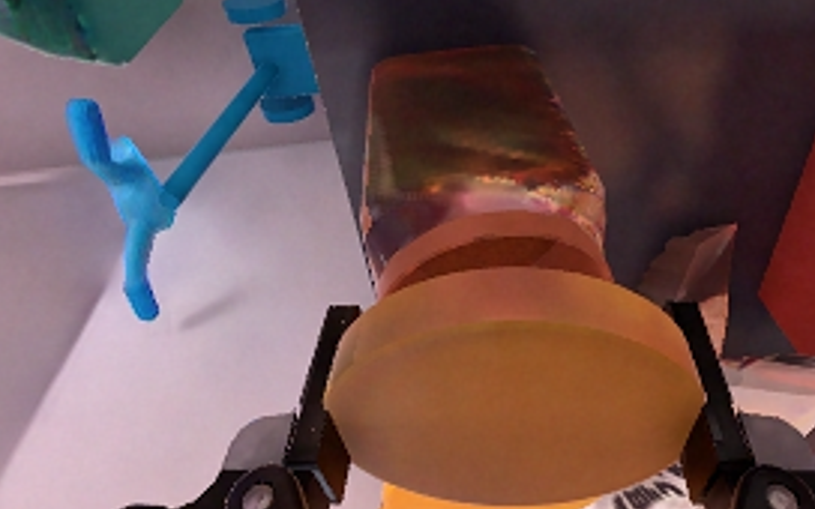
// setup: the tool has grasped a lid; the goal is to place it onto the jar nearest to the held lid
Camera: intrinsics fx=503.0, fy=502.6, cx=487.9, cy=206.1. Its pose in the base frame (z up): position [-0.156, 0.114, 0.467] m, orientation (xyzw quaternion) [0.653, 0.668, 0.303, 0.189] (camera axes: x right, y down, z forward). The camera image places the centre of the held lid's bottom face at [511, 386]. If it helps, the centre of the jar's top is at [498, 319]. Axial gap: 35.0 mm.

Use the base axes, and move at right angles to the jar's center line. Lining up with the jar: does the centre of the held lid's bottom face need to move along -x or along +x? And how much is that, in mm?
+x, 22 mm
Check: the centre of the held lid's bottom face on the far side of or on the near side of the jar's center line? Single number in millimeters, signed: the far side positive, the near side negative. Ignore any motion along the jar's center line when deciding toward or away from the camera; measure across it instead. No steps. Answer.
-23
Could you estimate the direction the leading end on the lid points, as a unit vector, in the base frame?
[0.01, 0.16, -0.99]
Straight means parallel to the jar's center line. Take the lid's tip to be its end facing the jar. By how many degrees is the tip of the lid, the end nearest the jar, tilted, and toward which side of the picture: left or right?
9° to the right
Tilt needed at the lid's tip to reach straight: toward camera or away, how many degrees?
Toward, 2°
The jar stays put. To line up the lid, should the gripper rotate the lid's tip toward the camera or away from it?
Rotate the tip 2° toward the camera.
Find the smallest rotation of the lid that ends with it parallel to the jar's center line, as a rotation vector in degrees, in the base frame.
[-9, 0, 0]
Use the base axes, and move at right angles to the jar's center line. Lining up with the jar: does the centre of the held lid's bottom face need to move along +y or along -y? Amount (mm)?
+y, 5 mm
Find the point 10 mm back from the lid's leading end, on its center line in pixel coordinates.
[512, 430]
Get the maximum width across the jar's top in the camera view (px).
243 px
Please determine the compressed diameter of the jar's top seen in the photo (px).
146 px
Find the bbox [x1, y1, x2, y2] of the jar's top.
[375, 231, 615, 383]
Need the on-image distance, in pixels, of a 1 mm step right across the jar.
3.2
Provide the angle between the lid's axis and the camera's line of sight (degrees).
60 degrees
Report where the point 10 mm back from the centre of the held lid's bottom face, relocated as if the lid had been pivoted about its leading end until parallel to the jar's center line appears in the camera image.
[519, 430]
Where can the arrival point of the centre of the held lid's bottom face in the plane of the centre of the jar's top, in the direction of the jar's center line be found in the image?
[489, 271]
